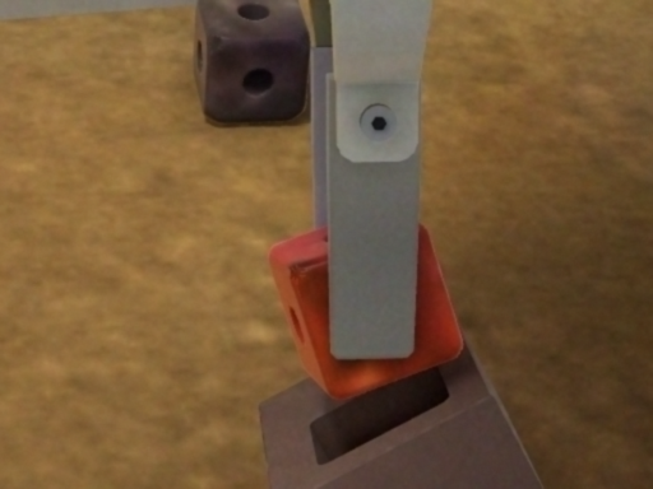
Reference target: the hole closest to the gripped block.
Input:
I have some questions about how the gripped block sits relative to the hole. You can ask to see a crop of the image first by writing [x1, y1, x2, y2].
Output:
[250, 149, 590, 489]
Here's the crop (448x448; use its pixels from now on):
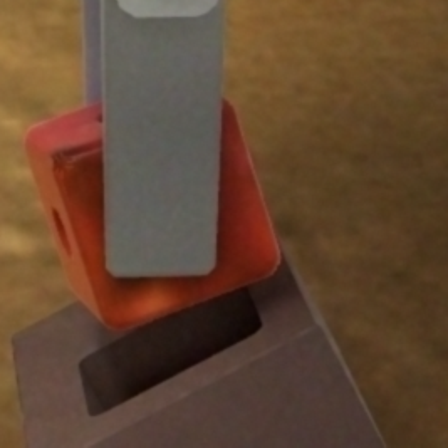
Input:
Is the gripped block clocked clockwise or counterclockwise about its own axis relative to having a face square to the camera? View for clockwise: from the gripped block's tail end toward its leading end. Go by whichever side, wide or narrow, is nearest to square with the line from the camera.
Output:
Counterclockwise
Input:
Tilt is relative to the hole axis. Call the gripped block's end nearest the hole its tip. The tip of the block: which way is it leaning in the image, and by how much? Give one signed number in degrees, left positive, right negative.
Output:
10°
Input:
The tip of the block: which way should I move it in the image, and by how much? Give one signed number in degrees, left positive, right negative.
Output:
-10°
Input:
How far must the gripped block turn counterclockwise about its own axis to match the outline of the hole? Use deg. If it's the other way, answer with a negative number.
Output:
-9
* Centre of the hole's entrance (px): (168, 345)
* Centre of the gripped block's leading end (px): (177, 286)
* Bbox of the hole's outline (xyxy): [77, 274, 264, 420]
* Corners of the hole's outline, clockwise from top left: (77, 360), (241, 274), (264, 328), (89, 420)
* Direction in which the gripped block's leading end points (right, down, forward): [0.30, 0.93, 0.22]
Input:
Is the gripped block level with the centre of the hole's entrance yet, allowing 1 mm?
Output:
No
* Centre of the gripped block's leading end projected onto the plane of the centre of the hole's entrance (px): (198, 324)
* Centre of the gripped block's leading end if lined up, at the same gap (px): (147, 306)
